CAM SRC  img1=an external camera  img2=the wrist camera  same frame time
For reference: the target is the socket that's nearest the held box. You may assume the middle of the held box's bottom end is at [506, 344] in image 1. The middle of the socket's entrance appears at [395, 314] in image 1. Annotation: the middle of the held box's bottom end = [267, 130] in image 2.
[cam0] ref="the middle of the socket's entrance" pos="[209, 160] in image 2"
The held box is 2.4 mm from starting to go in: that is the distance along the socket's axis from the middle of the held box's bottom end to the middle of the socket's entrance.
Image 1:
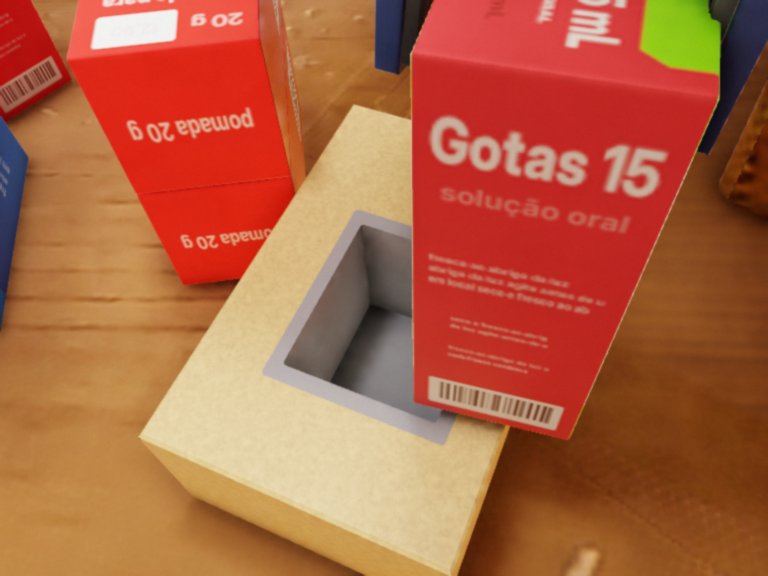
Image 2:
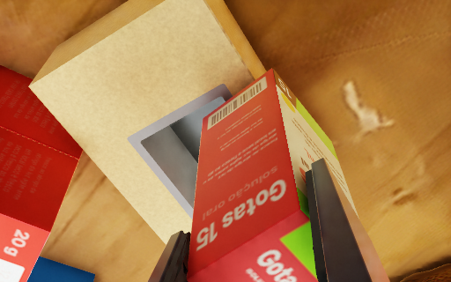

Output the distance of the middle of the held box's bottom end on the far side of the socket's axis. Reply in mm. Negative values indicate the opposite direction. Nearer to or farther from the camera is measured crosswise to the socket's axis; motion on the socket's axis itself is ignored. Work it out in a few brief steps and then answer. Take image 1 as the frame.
Image 1: leading end at [506, 344], socket at [395, 314]
Image 2: leading end at [267, 130], socket at [209, 160]
Let g be the gap along the axis, d the offset away from image 1's camera, and s the offset to the right in image 1
s ≈ 25.9 mm
In image 1 it looks -8.0 mm out along the axis: 0.51 g + 0.85 d - 0.13 s = -8.0
In image 2 it looks -11.4 mm out along the axis: 0.53 g - 0.56 d - 0.64 s = -11.4
Solving: g = 2.5 mm, d = -6.9 mm
=> -6.9

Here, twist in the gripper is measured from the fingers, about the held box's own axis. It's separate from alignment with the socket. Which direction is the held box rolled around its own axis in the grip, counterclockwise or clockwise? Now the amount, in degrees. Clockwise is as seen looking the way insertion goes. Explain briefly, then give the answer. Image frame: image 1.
Across its leading end, its midline runs from [434, 328] to [580, 360]
Square in the fingers, that would run from [437, 321] to [578, 368]
So it's rolled about 7° counterclockwise
=> Counterclockwise, 7°

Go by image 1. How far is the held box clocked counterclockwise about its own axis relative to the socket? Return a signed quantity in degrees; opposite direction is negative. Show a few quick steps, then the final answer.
Across its leading end, its midline runs from [434, 328] to [580, 360]
Matched to the socket, that would run from [437, 320] to [578, 368]
So it's rolled about 7° counterclockwise
=> +7

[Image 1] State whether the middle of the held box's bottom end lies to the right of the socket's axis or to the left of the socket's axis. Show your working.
Leading end at [506, 344], socket at [395, 314]
Gap along the axis ≈ 2.4 mm
Pushed straight in, it lands at [504, 349]
Its miss has a component of 112.0 px right
Scale that way ≈ 4.33 px/mm
Offset = 112.0 / 4.33 = 25.9 mm
=> Right

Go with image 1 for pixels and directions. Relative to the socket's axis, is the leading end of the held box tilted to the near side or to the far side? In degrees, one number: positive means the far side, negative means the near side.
-3

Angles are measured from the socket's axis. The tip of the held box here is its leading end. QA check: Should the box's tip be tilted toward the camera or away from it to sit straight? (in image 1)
The tip should be tilted 3° away from the camera.
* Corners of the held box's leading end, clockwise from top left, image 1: [453, 262], [590, 290], [568, 441], [412, 403]
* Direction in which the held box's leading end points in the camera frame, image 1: [0.04, 0.58, 0.81]
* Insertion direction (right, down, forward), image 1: [0.04, 0.54, 0.84]
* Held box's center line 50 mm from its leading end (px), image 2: [278, 205]
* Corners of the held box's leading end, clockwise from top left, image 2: [201, 118], [272, 66], [332, 142], [263, 186]
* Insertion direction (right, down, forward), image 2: [-0.03, -0.50, 0.87]
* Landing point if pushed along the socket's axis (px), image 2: [267, 127]

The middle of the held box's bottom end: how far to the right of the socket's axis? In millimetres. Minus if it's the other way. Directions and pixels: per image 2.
+23.7

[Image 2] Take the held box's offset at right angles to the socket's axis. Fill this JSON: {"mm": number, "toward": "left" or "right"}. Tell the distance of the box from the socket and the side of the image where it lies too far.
{"mm": 23.7, "toward": "right"}
